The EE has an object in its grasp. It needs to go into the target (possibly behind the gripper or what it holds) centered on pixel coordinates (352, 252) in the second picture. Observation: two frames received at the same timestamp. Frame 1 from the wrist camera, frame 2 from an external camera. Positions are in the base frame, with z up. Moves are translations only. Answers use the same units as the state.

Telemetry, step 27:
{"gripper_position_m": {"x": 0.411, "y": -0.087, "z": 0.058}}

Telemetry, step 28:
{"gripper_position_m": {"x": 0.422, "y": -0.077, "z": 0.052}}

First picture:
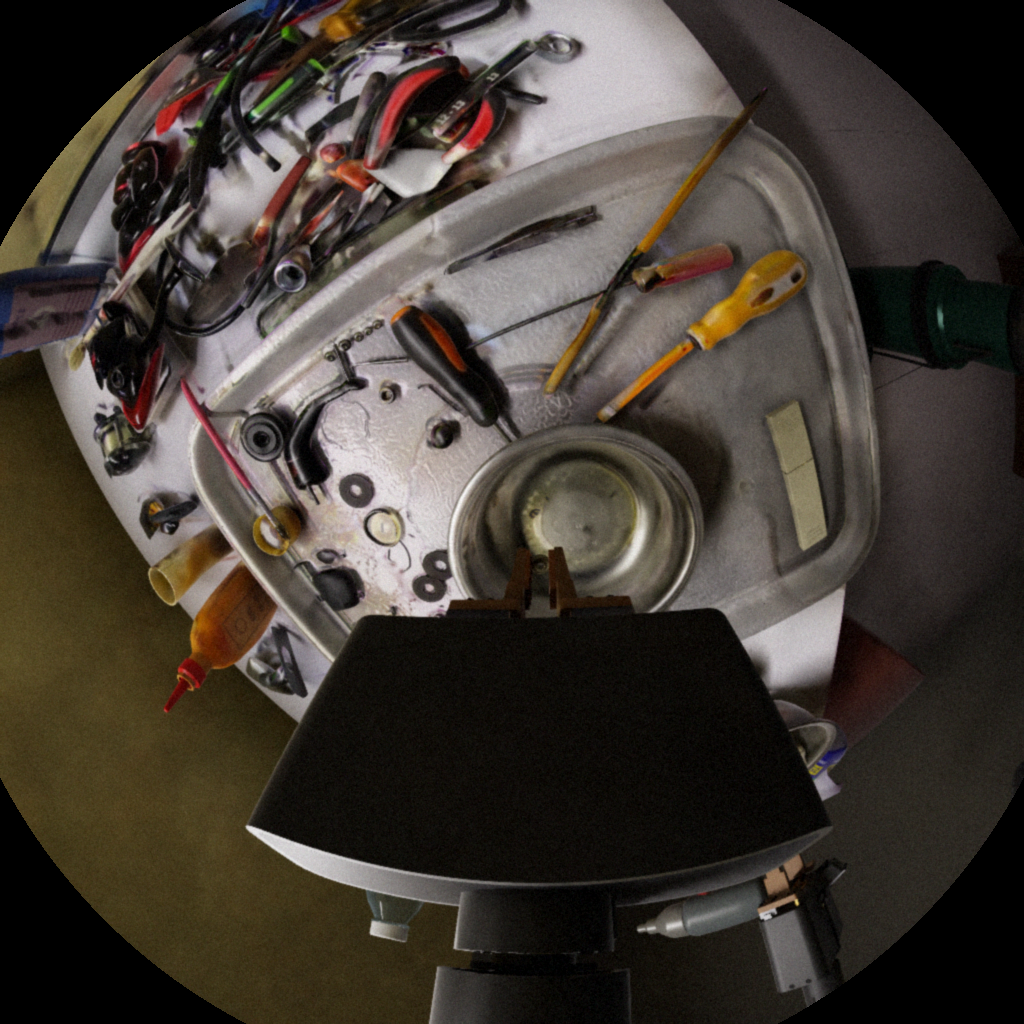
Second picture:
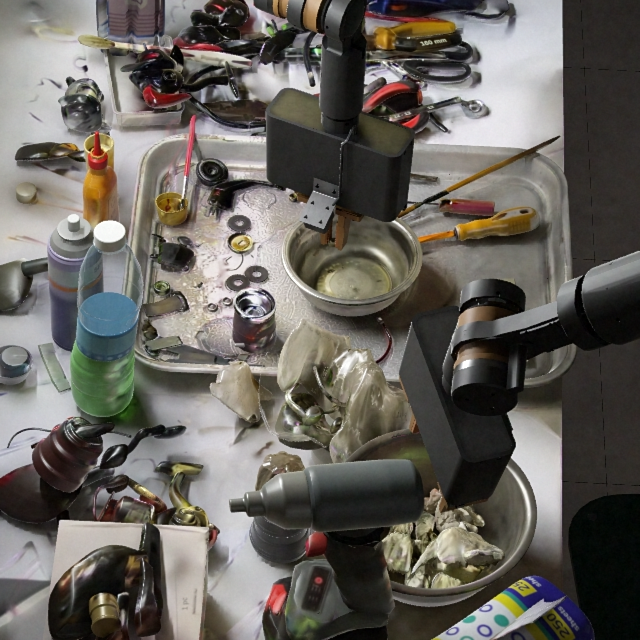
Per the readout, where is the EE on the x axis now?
0.422
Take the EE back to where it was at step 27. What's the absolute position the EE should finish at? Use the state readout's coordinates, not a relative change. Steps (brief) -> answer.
Now at {"x": 0.422, "y": -0.077, "z": 0.052}
Move by {"x": -0.011, "y": -0.010, "z": 0.006}
x: 0.422 - 0.011 = 0.411
y: -0.077 - 0.010 = -0.087
z: 0.052 + 0.006 = 0.058
Answer: {"x": 0.411, "y": -0.087, "z": 0.058}
